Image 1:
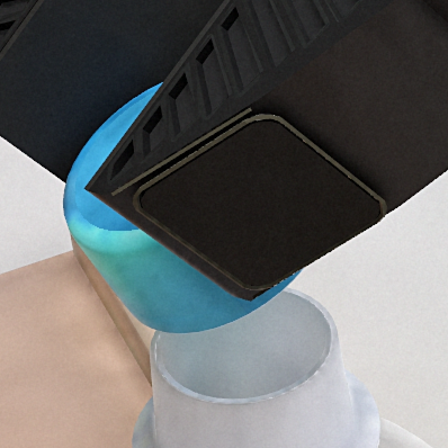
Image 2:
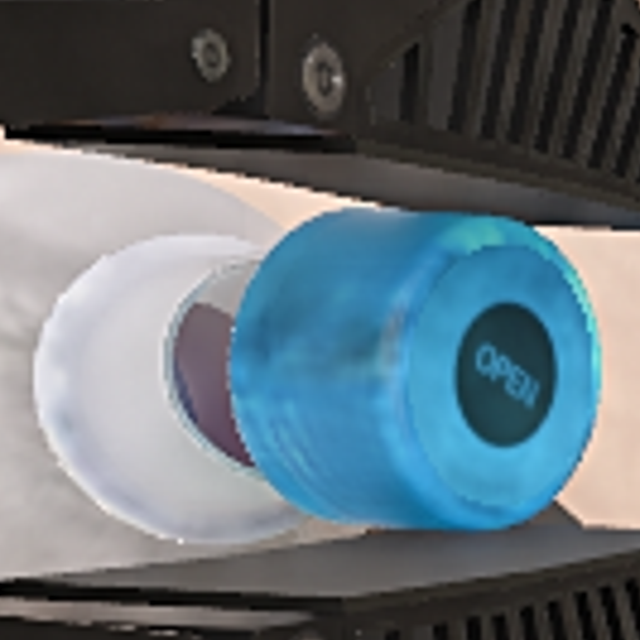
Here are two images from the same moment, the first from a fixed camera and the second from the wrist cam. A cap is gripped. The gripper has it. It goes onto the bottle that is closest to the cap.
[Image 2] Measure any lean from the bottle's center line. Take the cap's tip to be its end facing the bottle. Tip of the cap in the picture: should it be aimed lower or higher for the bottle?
lower
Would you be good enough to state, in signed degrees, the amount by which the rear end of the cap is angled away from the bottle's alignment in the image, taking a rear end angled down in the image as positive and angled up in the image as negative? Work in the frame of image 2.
+15°
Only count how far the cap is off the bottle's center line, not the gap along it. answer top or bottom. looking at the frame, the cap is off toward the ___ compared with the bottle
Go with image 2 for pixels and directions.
bottom
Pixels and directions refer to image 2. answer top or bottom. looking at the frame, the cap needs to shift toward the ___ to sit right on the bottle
top
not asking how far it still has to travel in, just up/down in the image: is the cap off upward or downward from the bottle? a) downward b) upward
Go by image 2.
a
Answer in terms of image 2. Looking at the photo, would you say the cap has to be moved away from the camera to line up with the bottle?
Yes
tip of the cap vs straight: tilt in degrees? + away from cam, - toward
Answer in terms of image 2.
-18°
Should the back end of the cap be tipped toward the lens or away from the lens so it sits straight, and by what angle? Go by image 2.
Toward the lens, 18°
